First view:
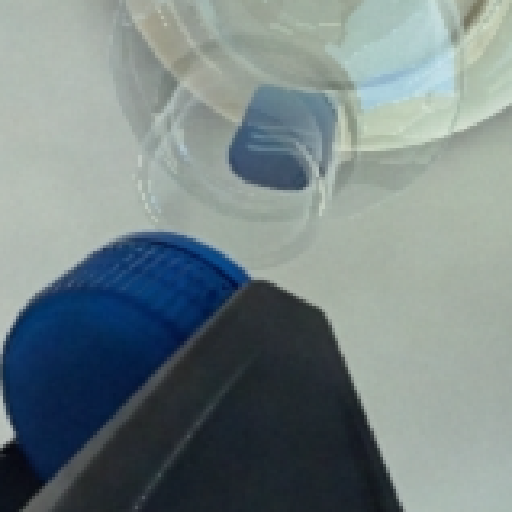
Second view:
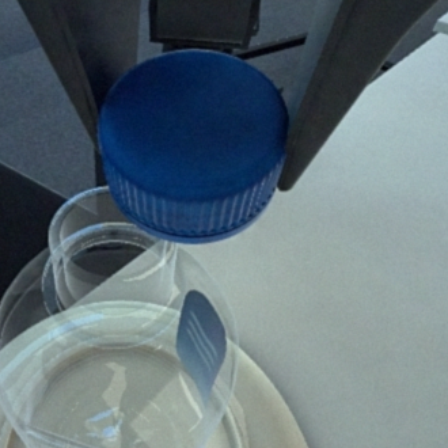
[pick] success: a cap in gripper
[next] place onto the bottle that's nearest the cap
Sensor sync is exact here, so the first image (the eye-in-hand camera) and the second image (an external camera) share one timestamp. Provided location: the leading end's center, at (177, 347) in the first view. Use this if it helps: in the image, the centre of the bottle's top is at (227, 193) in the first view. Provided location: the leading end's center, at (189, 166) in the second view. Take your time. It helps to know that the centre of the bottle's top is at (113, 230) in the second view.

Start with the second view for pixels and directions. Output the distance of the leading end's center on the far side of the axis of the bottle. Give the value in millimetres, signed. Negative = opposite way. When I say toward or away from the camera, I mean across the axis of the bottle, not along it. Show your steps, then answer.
The second view: leading end at (189, 166), bottle at (113, 230)
The first view: leading end at (177, 347), bottle at (227, 193)
Let g be the gap along the axis, d the offset away from the second view's camera, and s the offset to the right in the second view
s ≈ 14.2 mm
In the second view it looks 11.7 mm out along the axis: 0.65 g + 0.75 d - 0.09 s = 11.7
In the first view it looks 1.7 mm across the axis (right is positive): 0.98 d - 0.21 s = 1.7
Solving: g = 14.5 mm, d = 4.8 mm
So: 4.8
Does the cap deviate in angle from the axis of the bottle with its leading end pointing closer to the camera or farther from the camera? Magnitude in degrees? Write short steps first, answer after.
Leading end at (189, 166)
10 mm back along its center line: (190, 135)
If it were straight, that would be at (195, 124)
The difference has a component of 9.4 px closer to the camera
At about 3.38 px/mm, that's 9.4 / 3.38 = 2.8 mm
Its back end leans asin(2.8 / 10) = 16° that way, so its leading end points farther from the camera
So: farther, 16°
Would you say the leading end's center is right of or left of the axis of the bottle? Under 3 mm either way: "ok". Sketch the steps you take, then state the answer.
Leading end at (189, 166), bottle at (113, 230)
Gap along the axis ≈ 14.4 mm
Pushed straight on, it lands at (182, 217)
Its miss has a component of 68.2 px right
Scale that way ≈ 4.79 px/mm
Offset = 68.2 / 4.79 = 14.2 mm
So: right
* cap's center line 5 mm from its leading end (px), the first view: (157, 369)
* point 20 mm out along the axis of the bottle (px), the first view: (185, 294)
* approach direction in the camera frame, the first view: [0.29, -0.46, 0.84]
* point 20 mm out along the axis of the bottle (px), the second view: (112, 155)
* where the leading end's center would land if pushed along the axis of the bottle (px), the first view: (206, 273)
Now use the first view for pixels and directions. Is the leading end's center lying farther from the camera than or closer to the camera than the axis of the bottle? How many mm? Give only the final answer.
farther, 14.9 mm
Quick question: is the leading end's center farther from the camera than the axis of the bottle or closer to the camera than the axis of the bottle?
farther
